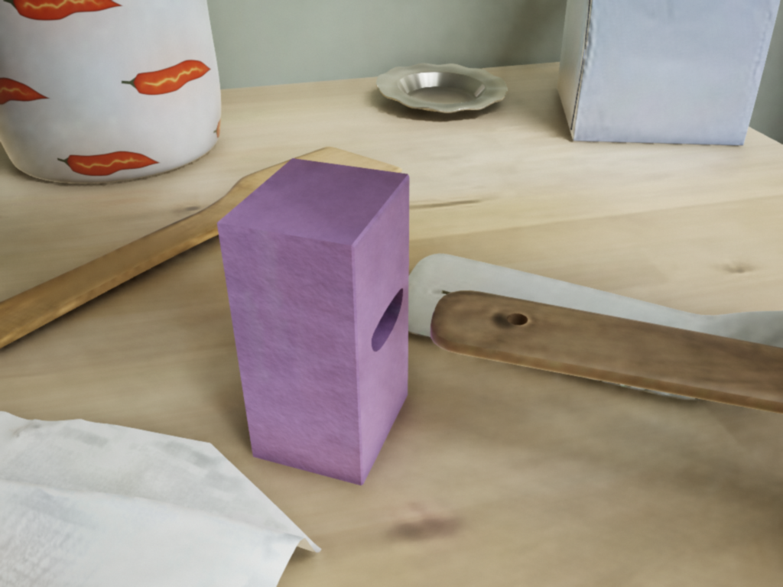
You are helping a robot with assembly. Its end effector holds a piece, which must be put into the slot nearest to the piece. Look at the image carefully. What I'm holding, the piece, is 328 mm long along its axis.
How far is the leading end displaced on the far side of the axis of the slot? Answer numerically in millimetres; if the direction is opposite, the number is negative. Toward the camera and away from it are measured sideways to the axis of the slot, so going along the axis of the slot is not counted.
-3.6
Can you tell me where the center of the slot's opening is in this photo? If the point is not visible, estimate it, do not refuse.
[388, 322]
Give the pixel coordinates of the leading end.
[435, 318]
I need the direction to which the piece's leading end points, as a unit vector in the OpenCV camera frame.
[-0.95, -0.17, 0.27]
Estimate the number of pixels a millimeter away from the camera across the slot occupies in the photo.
0.9
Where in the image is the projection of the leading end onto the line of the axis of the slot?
[435, 331]
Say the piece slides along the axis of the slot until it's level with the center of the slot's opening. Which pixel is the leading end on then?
[387, 309]
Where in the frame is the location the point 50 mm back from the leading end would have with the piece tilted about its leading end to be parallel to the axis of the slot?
[606, 351]
